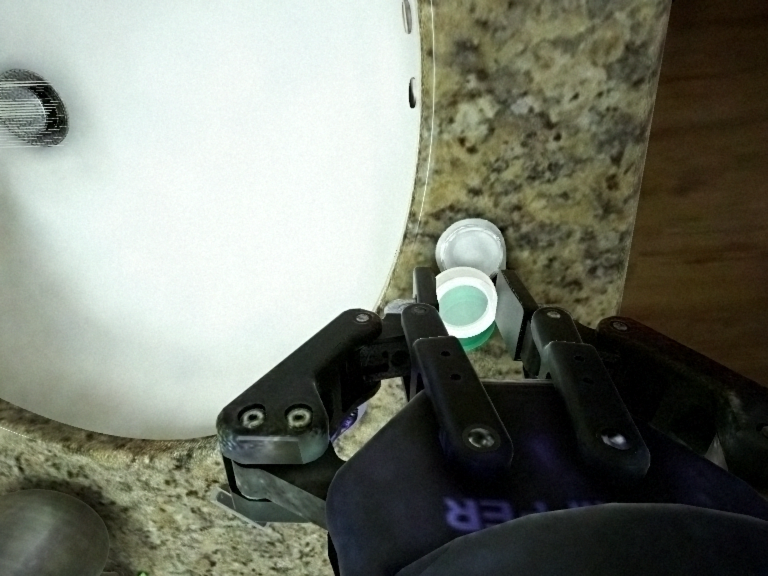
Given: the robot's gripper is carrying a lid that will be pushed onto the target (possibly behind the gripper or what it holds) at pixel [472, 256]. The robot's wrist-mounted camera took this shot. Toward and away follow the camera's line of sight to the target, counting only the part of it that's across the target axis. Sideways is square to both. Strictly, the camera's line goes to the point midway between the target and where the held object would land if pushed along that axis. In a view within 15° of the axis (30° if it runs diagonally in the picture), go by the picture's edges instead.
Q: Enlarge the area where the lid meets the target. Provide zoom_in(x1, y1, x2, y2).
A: zoom_in(360, 170, 560, 370)
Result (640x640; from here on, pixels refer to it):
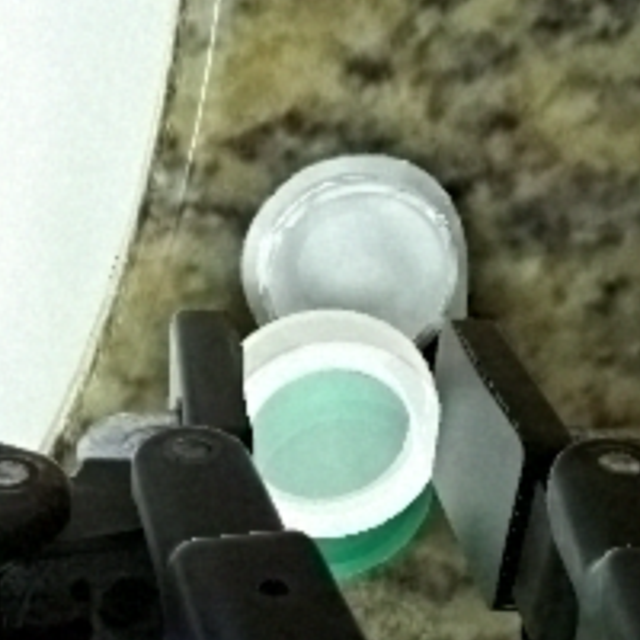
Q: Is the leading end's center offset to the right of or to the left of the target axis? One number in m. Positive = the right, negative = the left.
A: -0.0121
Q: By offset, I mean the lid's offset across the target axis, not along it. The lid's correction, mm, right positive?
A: 12.1 mm
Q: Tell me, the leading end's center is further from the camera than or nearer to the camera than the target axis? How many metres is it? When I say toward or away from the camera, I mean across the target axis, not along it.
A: 0.0135 m further
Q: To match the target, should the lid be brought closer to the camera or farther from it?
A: Closer
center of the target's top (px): (359, 278)
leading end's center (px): (320, 414)
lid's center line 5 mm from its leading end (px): (325, 430)
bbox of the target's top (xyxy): [261, 184, 457, 367]
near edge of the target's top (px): (325, 191)
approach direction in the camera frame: [0.02, -0.42, 0.91]
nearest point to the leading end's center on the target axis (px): (370, 298)
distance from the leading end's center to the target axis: 0.0181 m
